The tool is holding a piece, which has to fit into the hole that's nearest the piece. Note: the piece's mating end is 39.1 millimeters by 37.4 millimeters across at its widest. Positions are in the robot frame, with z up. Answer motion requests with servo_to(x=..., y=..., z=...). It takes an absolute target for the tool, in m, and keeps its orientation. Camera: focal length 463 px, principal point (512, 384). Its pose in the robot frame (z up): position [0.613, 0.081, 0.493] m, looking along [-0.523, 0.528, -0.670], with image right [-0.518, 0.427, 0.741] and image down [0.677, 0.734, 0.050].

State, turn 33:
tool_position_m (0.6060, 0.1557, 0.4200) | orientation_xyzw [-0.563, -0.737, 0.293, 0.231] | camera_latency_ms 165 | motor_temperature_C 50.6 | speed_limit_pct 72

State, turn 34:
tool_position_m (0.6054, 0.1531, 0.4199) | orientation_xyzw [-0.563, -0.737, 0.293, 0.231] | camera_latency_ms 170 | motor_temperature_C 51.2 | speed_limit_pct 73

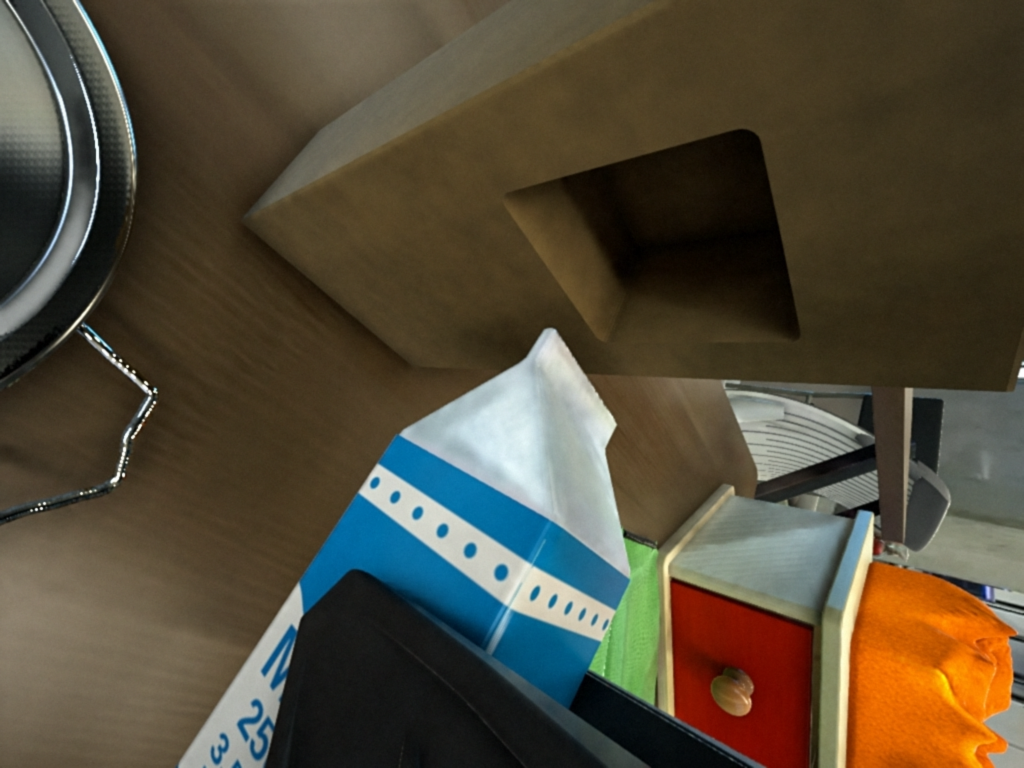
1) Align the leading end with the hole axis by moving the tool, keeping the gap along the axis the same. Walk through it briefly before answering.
Now at (0.6054, 0.1531, 0.4199)
Move by (0.0049, -0.0196, 0.0189)
x: 0.6054 + 0.0049 = 0.6103
y: 0.1531 - 0.0196 = 0.1335
z: 0.4199 + 0.0189 = 0.4388
Answer: servo_to(x=0.6103, y=0.1335, z=0.4388)

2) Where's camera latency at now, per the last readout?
170 ms

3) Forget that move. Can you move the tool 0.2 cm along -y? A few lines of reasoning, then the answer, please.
Now at (0.6054, 0.1531, 0.4199)
Move by (0.0000, -0.0020, 0.0000)
x: 0.6054 + 0.0000 = 0.6054
y: 0.1531 - 0.0020 = 0.1511
z: 0.4199 + 0.0000 = 0.4199
Answer: servo_to(x=0.6054, y=0.1511, z=0.4199)
